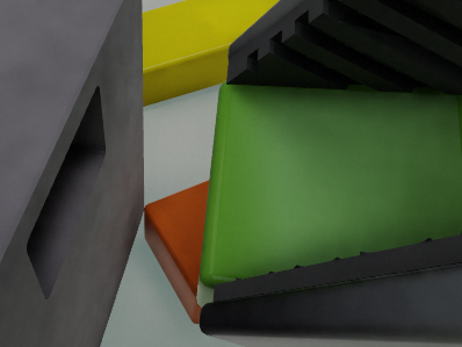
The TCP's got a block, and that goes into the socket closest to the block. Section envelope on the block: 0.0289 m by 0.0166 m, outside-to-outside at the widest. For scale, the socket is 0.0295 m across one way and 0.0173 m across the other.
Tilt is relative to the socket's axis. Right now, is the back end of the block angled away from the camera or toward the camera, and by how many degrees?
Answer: Away from the camera, 2 degrees

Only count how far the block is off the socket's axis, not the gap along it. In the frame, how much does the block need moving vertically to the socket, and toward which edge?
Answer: 4 mm, toward the bottom edge

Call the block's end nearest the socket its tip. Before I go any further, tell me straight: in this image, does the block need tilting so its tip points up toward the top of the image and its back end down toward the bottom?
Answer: Yes
